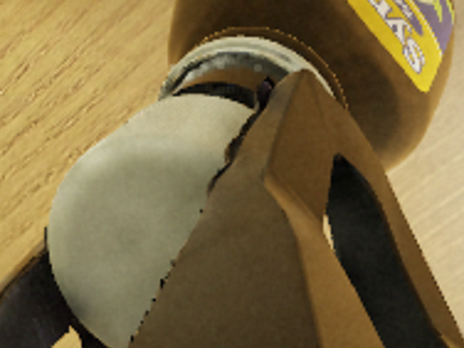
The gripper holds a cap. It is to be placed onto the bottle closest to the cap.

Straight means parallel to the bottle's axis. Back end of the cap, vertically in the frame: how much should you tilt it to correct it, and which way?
4.4°, down
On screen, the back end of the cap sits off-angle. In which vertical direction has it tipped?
Up
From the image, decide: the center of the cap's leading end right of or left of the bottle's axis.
Right
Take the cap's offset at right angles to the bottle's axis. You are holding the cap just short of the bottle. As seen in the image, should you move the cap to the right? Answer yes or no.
No
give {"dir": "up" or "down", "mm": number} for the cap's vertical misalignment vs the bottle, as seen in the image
{"dir": "up", "mm": 3}
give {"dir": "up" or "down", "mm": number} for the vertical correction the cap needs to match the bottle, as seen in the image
{"dir": "down", "mm": 3}
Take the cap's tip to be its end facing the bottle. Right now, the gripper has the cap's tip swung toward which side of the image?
Right
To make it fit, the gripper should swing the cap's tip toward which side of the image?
Left
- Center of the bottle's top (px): (222, 164)
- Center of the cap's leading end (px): (207, 208)
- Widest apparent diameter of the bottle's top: 172 px
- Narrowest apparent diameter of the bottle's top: 151 px
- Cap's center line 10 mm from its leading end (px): (176, 238)
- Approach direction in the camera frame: [0.23, -0.30, 0.92]
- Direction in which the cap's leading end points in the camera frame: [0.29, -0.23, 0.93]
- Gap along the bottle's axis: 20 mm
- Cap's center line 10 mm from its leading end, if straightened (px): (181, 245)
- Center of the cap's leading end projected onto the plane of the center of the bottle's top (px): (249, 148)
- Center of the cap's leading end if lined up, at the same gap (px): (176, 225)
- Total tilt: 5.4°
